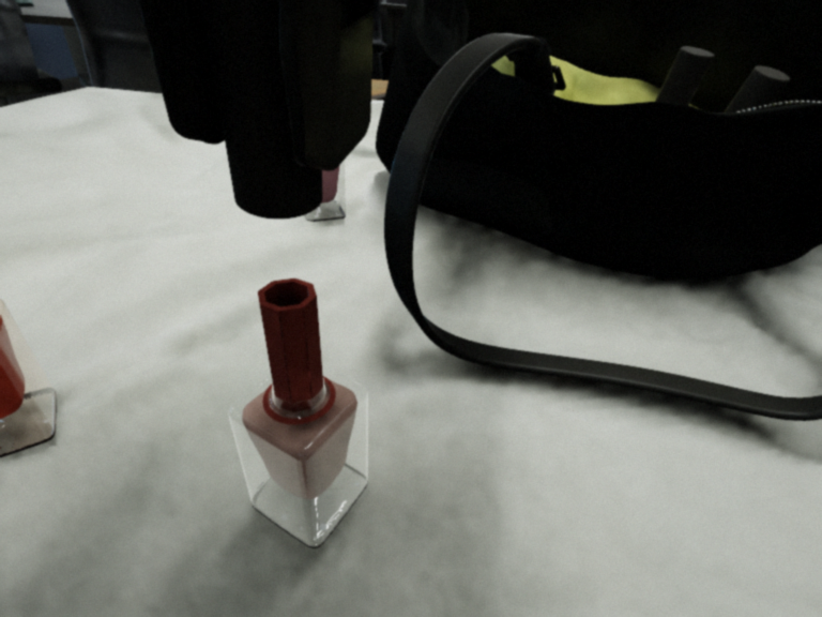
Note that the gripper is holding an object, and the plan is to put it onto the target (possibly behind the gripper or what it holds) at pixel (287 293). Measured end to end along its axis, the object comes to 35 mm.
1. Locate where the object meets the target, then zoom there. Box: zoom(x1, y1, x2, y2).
zoom(40, 0, 510, 470)
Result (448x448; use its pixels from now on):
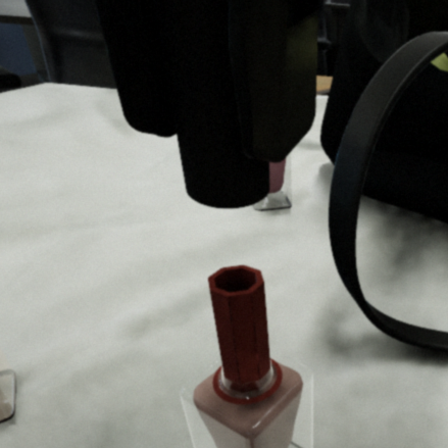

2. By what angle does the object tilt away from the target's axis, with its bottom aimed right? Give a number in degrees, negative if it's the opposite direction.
-1

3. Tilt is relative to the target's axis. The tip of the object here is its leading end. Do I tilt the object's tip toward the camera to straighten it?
Yes.

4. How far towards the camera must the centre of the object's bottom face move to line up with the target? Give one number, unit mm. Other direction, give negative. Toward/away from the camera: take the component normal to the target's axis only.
4.8

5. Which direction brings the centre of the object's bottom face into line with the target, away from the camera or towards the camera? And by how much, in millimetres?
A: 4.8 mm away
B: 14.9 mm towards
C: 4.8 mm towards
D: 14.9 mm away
C
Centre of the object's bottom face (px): [228, 188]
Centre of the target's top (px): [236, 279]
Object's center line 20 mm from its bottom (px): [219, 86]
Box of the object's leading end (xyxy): [186, 169, 269, 209]
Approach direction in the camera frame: [-0.06, 0.81, 0.59]
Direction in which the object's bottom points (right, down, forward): [-0.11, 0.74, 0.67]
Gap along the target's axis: 19.9 mm
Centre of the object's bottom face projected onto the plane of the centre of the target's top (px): [238, 268]
